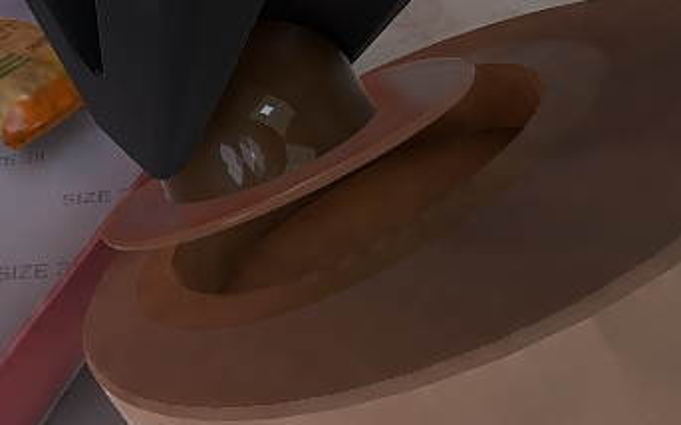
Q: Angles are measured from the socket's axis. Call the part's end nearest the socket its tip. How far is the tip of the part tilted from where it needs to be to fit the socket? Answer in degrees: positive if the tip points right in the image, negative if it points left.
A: -6°
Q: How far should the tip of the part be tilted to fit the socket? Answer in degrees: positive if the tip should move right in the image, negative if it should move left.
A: +6°
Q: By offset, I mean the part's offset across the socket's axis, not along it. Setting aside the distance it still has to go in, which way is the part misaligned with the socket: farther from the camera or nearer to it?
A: Nearer
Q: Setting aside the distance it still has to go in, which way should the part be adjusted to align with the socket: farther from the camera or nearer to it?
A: Farther
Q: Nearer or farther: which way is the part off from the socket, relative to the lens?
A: Nearer
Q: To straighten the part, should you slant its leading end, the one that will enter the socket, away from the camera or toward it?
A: away
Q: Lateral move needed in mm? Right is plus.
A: 5.3 mm
